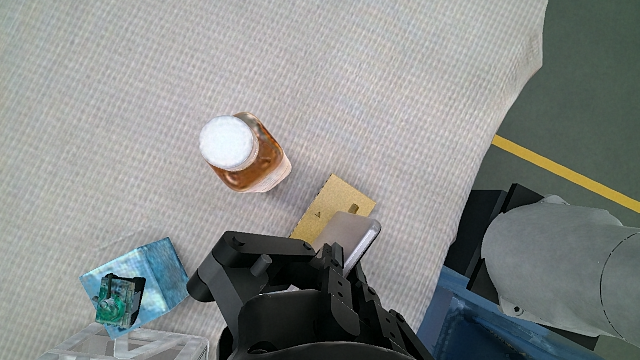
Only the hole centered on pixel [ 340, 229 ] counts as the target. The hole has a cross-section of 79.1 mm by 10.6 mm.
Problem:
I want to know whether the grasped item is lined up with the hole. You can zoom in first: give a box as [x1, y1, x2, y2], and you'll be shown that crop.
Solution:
[220, 170, 380, 330]
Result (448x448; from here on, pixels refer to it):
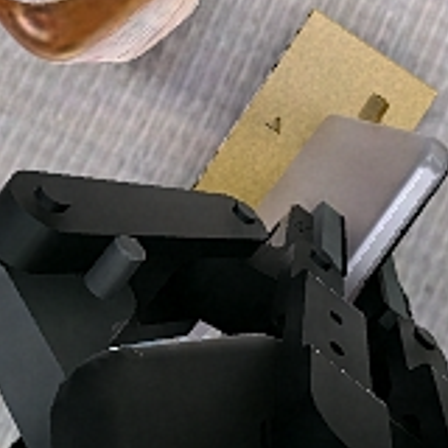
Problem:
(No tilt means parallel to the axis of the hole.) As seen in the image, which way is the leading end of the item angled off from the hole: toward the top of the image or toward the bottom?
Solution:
bottom
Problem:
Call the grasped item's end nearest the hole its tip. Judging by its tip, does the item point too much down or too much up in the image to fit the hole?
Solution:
down
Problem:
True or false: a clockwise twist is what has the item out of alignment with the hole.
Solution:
True
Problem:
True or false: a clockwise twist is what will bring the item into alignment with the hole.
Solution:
False
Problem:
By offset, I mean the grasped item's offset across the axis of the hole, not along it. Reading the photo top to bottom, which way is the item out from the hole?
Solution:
Toward the bottom
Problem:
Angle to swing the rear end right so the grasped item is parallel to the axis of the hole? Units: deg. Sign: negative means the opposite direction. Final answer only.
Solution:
-1
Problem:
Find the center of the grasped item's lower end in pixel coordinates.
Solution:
x=283, y=185
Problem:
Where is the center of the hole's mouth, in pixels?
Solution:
x=337, y=166
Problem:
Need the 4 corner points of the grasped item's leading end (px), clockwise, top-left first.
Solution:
x=324, y=118, x=337, y=128, x=242, y=255, x=229, y=244
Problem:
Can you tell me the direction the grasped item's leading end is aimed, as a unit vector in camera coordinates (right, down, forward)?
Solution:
[-0.08, 0.08, 0.99]
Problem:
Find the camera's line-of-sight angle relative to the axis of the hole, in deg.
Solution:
11°
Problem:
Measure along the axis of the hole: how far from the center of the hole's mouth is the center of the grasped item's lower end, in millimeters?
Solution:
Hard to tell from nearly end-on: probably 0 to 34 mm. A look from the side would help.
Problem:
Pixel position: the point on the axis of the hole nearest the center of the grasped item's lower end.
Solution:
x=345, y=175
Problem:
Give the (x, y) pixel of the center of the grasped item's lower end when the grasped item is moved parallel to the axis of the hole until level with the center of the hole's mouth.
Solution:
x=280, y=175
